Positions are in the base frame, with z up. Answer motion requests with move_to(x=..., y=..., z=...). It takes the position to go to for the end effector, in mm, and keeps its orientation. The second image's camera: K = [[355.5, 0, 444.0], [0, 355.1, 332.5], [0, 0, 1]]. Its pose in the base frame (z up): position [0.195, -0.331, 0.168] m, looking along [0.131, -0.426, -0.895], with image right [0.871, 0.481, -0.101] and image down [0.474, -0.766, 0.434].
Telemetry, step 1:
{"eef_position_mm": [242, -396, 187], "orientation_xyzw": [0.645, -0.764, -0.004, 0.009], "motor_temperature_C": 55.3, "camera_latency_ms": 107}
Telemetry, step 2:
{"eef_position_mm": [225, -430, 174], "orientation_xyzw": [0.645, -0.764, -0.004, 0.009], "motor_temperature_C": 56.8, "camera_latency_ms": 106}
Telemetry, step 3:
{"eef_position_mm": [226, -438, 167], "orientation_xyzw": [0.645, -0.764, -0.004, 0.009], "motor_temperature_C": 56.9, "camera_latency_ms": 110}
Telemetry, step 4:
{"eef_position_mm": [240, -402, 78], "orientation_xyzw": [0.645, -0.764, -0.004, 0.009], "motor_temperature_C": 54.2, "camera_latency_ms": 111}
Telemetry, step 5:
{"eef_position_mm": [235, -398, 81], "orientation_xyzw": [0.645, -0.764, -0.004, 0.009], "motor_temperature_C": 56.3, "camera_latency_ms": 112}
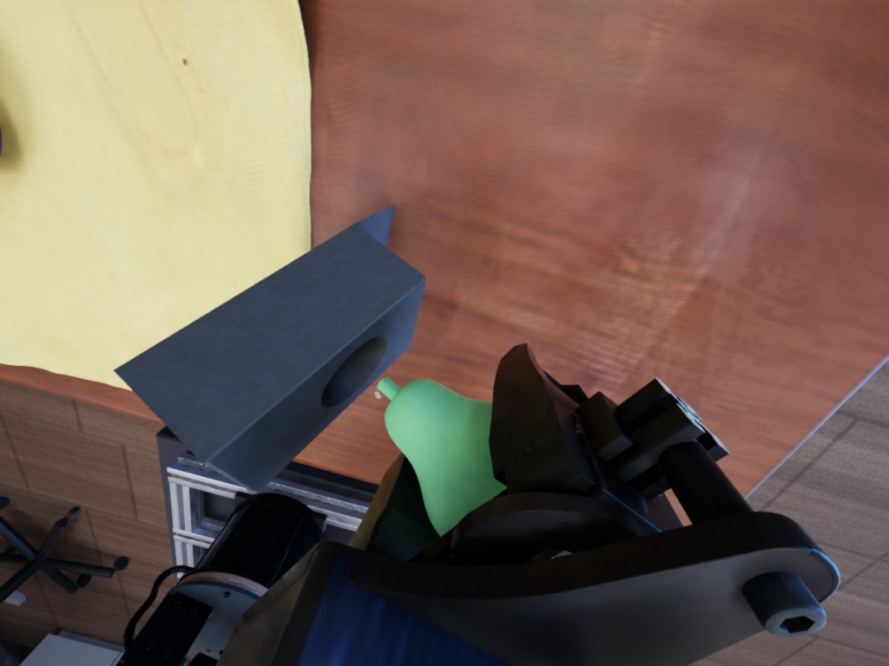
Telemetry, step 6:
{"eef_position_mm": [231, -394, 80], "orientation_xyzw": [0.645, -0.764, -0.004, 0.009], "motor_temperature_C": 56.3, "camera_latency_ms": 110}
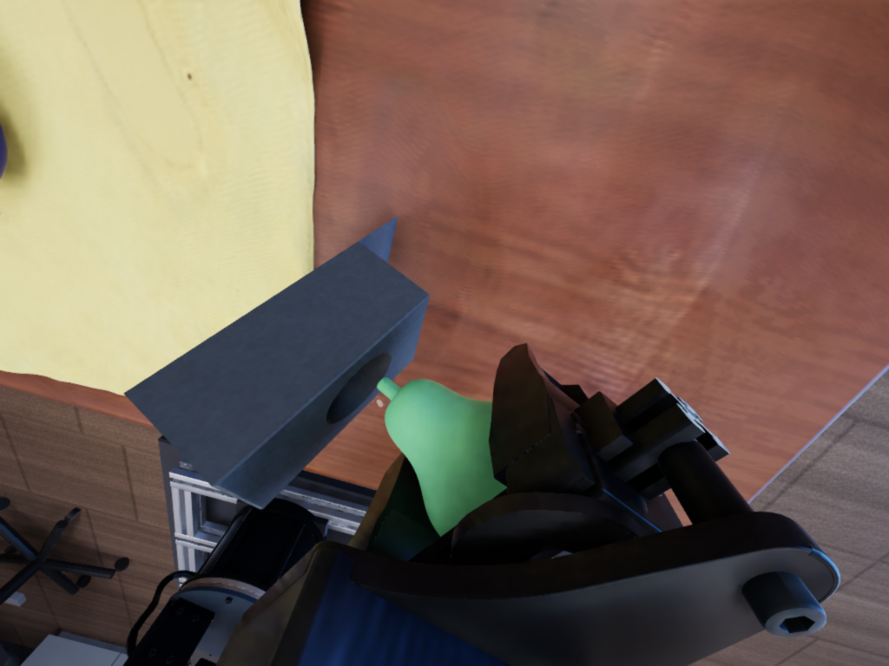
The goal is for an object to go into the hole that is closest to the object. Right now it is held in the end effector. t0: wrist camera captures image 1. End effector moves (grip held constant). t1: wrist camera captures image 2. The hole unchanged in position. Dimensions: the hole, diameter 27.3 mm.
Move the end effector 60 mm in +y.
move_to(x=231, y=-334, z=80)
